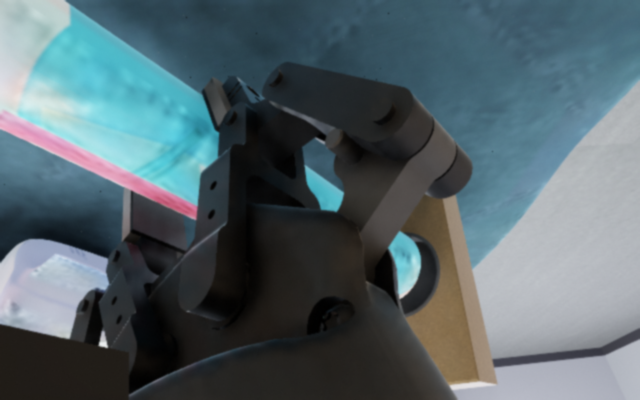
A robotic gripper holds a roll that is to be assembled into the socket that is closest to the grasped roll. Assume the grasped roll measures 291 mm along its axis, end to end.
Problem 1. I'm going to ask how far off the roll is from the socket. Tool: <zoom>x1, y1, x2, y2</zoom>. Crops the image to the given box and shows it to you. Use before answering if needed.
<zoom>210, 20, 590, 400</zoom>
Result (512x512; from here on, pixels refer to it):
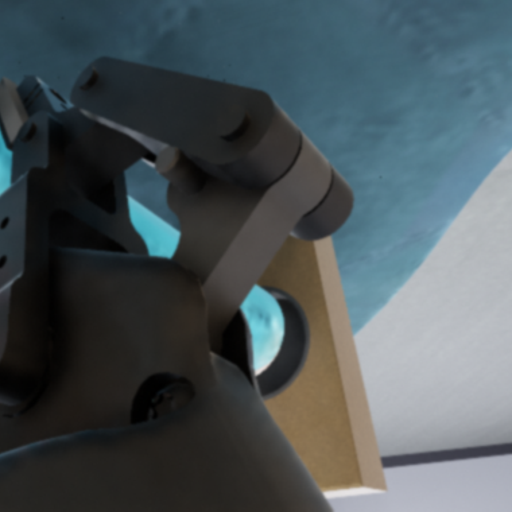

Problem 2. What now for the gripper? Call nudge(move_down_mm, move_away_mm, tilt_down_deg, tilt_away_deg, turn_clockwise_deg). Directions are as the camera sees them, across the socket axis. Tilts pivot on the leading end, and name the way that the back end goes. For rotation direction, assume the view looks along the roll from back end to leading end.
nudge(0.3, 0.5, 4, 0, 0)

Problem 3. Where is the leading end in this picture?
(240, 335)

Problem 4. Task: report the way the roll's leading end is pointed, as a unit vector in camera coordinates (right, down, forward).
[0.65, 0.42, 0.63]

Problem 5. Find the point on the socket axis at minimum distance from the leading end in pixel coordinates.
(239, 335)

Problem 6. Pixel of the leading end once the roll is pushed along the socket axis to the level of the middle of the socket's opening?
(255, 341)
